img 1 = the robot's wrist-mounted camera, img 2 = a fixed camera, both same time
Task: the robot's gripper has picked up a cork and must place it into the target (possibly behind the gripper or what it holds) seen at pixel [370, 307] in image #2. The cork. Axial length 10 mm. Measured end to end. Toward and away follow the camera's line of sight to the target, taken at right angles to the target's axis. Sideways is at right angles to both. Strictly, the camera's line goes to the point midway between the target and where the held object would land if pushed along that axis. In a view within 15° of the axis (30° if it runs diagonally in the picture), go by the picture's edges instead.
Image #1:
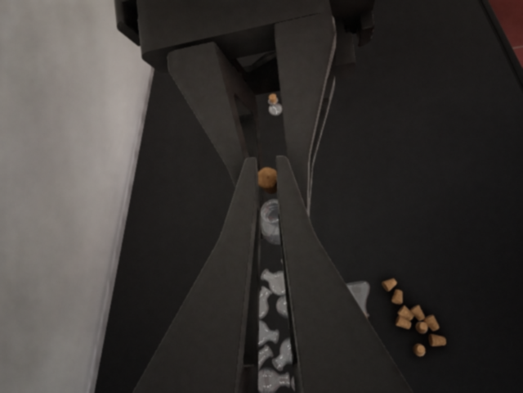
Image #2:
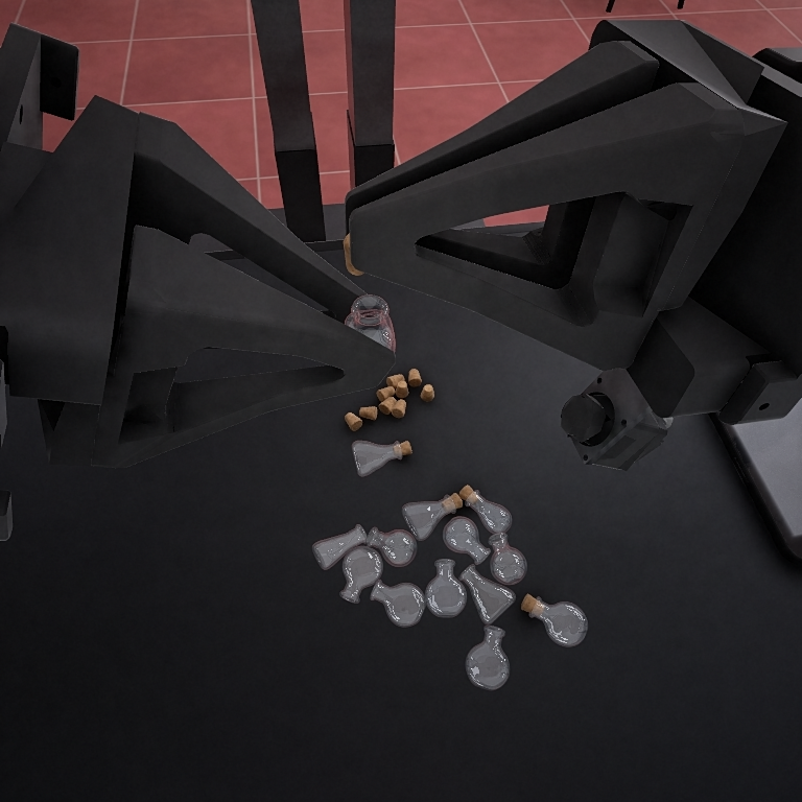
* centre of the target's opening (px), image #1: [273, 210]
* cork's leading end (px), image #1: [272, 187]
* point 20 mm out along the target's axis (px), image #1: [261, 186]
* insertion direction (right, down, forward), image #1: [0.23, 0.45, 0.86]
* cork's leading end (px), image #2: [356, 269]
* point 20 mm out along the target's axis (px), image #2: [369, 253]
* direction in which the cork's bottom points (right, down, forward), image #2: [-0.16, 0.54, 0.82]
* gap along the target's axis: 13 mm
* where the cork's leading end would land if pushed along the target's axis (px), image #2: [358, 302]
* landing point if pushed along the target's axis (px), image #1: [278, 202]
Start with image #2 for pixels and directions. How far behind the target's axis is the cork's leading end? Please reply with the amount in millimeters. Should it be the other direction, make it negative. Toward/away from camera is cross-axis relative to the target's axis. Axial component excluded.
2
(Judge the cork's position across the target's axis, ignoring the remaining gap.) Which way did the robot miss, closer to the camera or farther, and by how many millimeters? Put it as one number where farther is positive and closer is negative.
+2 mm
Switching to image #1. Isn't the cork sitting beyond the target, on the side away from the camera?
Yes
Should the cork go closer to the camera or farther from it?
Closer
